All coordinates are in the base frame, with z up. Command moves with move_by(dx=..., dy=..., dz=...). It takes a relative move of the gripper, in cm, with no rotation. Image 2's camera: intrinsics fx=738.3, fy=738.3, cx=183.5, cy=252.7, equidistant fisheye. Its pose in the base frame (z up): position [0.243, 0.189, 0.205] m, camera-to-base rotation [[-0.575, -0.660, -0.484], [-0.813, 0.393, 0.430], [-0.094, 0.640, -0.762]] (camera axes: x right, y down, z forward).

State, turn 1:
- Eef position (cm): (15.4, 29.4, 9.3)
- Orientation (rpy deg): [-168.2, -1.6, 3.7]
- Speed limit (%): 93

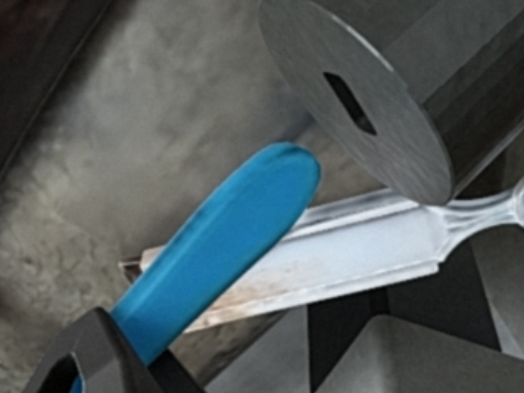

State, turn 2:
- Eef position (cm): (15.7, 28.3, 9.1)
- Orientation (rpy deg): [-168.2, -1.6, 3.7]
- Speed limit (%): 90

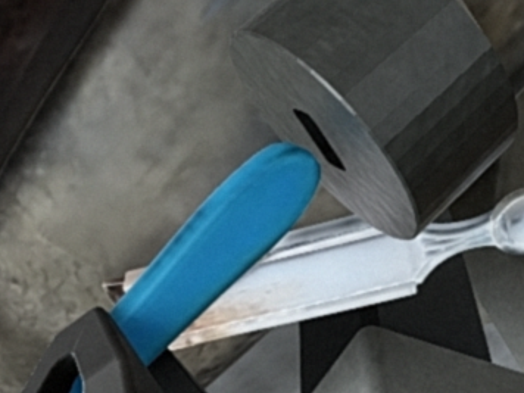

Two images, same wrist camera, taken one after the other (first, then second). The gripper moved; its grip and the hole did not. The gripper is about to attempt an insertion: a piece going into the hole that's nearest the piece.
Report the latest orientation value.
[-168.2, -1.6, 3.7]

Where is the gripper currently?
(15.7, 28.3, 9.1)
